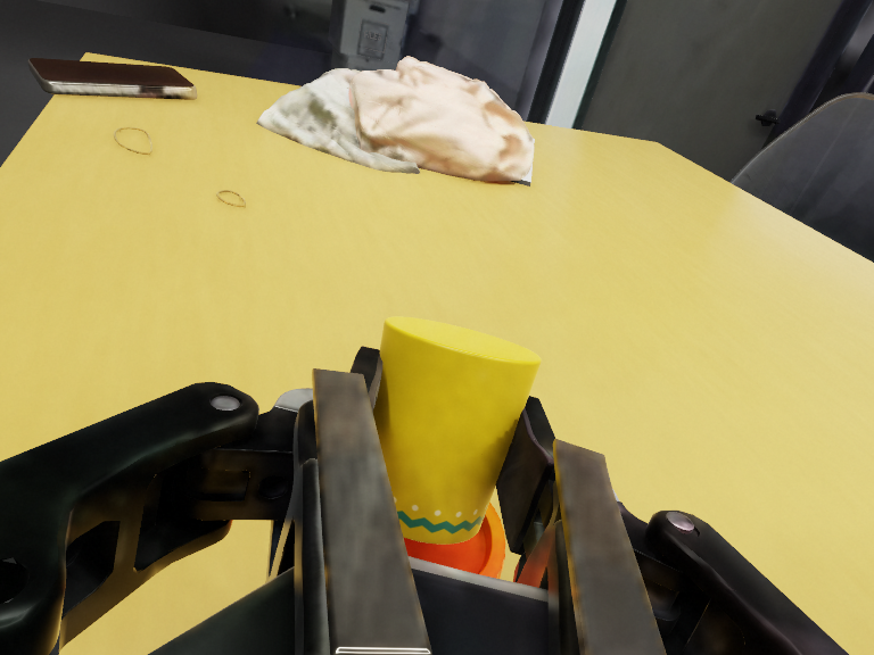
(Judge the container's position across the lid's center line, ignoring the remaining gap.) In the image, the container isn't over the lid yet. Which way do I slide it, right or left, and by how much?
Right, 4.0 mm

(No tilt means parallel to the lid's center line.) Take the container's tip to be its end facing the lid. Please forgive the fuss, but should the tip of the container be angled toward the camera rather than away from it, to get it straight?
No

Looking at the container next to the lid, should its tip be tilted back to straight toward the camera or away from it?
Its tip should be tilted back away from the camera.

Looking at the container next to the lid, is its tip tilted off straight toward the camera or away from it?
Its tip is tilted off toward the camera.

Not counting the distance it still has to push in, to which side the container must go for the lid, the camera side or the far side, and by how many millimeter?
To the far side, 6.3 mm.
